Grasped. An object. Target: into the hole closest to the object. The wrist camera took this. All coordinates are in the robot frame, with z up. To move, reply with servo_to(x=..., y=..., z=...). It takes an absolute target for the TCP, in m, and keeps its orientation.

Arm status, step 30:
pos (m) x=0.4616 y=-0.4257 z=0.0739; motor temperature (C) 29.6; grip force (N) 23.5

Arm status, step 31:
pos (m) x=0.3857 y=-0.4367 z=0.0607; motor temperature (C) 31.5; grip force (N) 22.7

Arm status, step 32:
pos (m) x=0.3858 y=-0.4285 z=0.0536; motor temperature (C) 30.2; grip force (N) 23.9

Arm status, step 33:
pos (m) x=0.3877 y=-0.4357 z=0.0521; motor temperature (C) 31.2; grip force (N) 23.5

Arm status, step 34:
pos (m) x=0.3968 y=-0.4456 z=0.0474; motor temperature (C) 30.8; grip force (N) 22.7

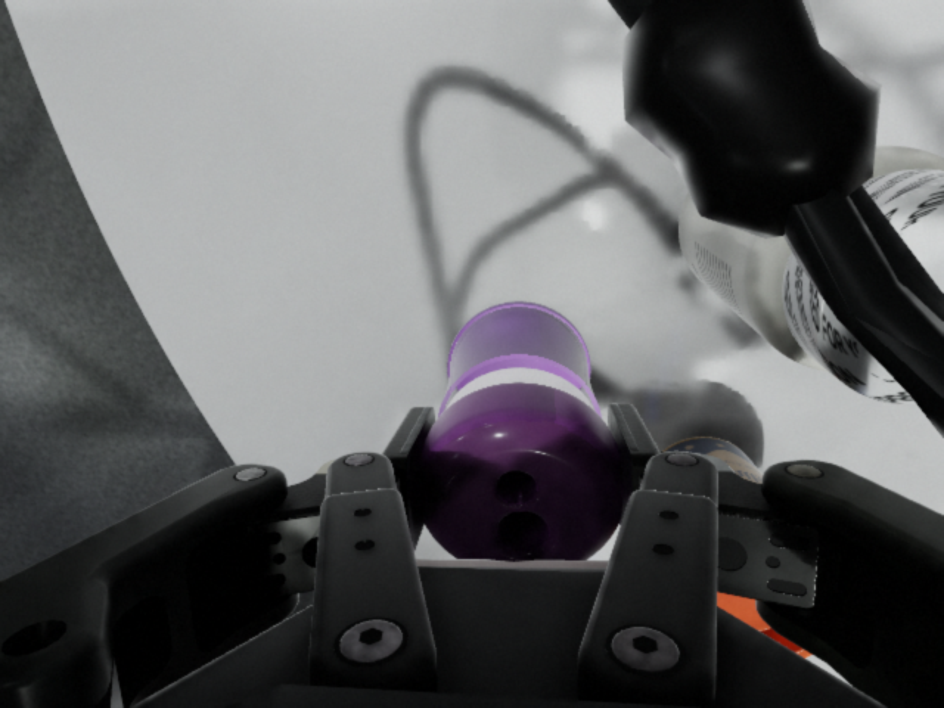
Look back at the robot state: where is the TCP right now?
x=0.3968 y=-0.4456 z=0.0474

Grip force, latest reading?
22.7 N

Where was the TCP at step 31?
x=0.3857 y=-0.4367 z=0.0607

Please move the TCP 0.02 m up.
servo_to(x=0.3968, y=-0.4456, z=0.0674)
